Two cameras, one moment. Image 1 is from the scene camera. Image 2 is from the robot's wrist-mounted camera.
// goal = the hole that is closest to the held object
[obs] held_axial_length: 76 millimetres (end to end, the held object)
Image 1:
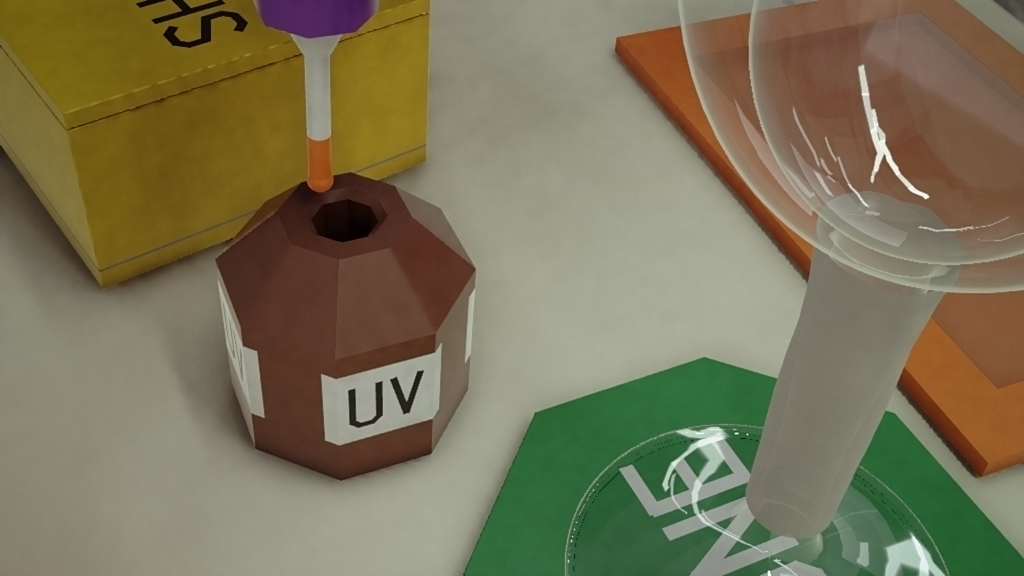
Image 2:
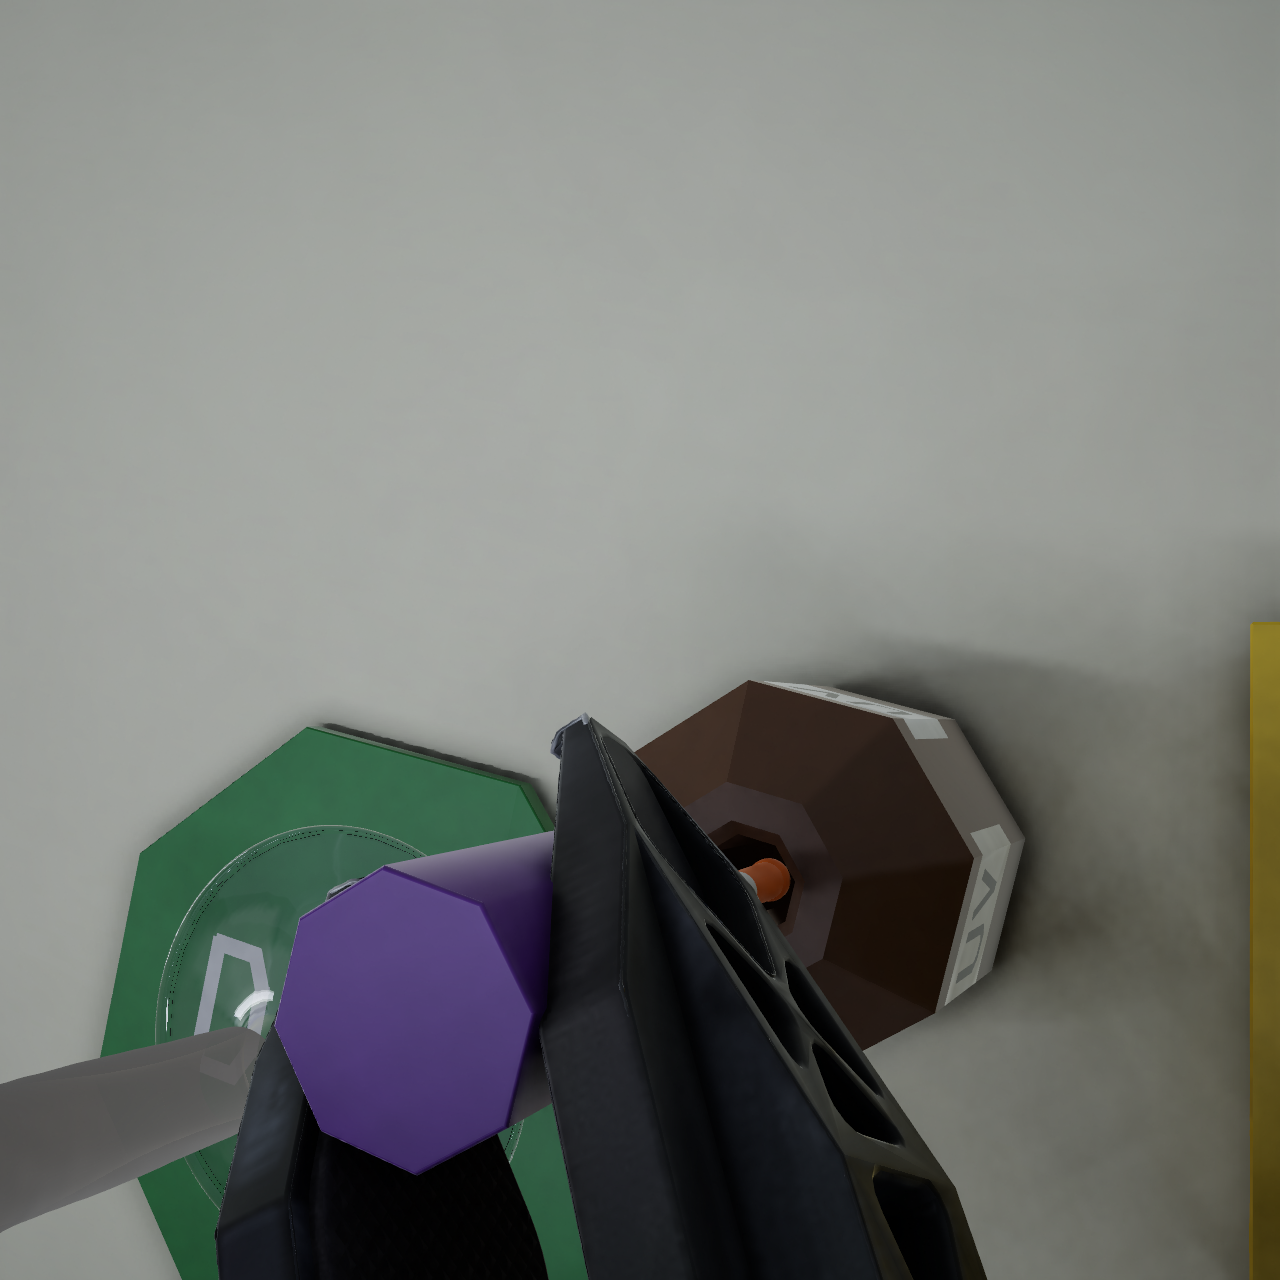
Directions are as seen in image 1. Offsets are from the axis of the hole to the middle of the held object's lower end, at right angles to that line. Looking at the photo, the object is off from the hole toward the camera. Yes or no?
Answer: No

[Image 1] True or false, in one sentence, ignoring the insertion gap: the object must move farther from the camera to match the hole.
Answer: False, it must not move farther from the camera.

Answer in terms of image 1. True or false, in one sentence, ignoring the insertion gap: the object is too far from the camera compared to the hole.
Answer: True, it is too far from the camera.

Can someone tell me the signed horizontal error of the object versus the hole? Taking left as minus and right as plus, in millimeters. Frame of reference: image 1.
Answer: -4 mm

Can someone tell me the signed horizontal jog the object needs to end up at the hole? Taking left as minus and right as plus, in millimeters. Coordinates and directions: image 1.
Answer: +4 mm
